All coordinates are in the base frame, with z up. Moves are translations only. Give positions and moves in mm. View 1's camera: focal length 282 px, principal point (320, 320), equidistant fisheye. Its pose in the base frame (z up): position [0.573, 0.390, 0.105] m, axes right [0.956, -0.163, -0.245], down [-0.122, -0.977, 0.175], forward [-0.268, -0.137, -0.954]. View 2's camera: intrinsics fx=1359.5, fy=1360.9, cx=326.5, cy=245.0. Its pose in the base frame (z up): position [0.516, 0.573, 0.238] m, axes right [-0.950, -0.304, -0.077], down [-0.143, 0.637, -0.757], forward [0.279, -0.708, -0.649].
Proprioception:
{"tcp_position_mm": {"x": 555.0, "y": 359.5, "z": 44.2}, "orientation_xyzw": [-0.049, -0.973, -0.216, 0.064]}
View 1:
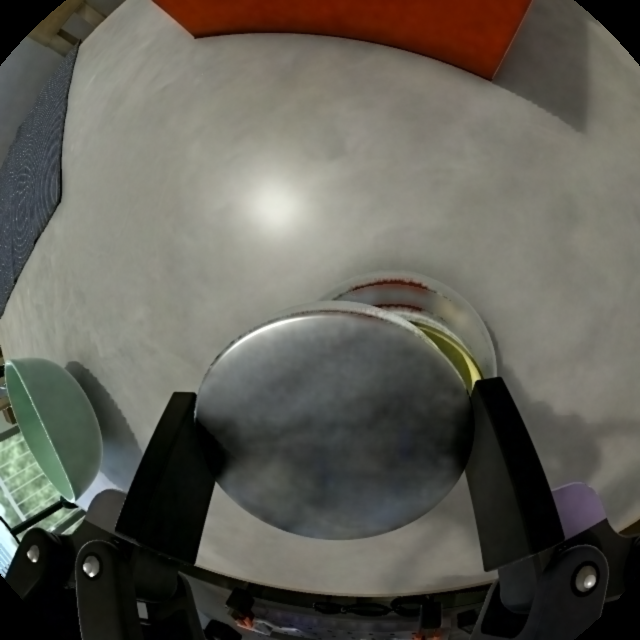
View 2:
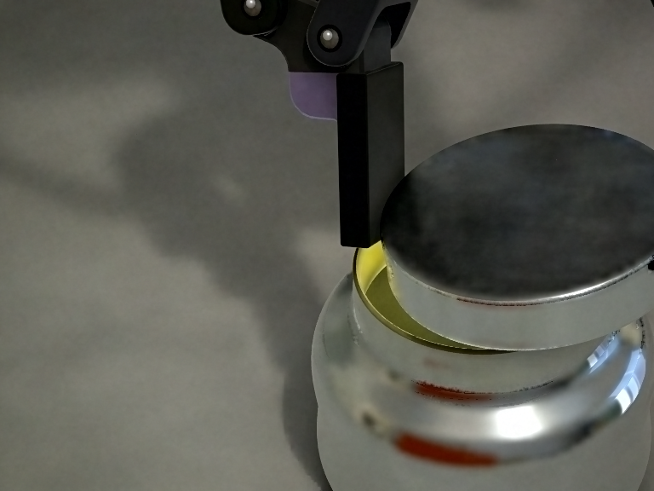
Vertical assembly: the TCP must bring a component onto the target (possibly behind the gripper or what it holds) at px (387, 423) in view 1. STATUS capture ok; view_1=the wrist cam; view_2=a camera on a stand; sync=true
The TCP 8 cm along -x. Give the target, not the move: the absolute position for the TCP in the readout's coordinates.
{"x": 475.0, "y": 359.5, "z": 44.2}
